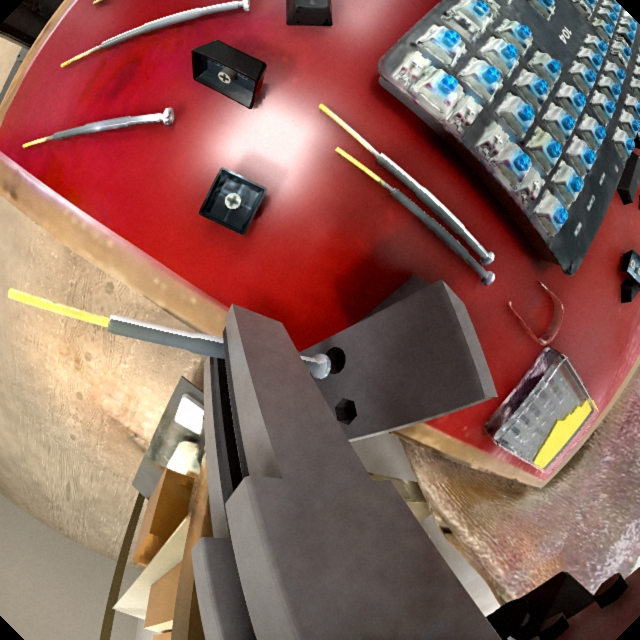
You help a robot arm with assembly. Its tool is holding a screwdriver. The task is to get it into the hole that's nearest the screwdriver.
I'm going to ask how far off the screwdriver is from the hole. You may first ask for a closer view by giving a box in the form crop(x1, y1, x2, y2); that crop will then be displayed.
crop(290, 330, 390, 430)
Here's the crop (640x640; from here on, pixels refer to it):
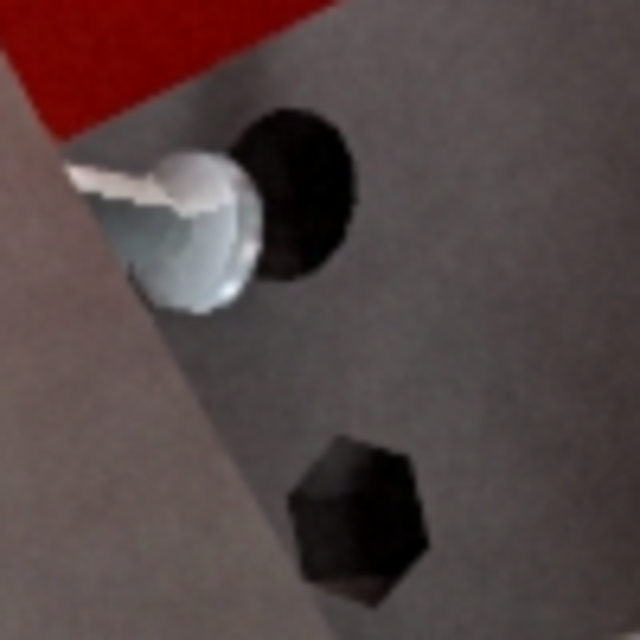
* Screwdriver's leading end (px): (211, 234)
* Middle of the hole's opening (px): (284, 194)
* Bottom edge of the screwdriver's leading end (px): (197, 312)
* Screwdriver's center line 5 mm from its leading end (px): (130, 220)
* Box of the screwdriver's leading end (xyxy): [157, 157, 267, 311]
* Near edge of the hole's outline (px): (355, 205)
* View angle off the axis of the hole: 38°
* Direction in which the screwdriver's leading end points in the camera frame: [0.71, 0.23, 0.66]
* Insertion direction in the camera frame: [0.65, 0.21, 0.73]
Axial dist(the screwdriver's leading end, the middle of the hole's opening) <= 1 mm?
Yes
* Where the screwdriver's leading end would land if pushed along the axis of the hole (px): (215, 235)
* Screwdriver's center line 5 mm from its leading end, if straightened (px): (137, 223)
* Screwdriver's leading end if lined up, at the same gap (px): (281, 194)
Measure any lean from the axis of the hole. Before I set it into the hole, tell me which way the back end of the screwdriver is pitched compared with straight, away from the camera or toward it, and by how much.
Away from the camera by 5°
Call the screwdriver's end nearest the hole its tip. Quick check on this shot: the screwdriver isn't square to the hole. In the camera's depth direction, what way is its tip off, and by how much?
Toward the camera, 5°
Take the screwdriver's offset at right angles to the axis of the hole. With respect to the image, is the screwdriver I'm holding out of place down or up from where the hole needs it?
down
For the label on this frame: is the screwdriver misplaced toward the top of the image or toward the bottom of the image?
Bottom
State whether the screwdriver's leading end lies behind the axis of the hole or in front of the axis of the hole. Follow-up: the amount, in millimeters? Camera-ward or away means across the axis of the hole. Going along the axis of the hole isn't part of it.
Behind, 3.6 mm
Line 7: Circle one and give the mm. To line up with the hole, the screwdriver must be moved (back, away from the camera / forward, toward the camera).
Forward, toward the camera, 3.6 mm
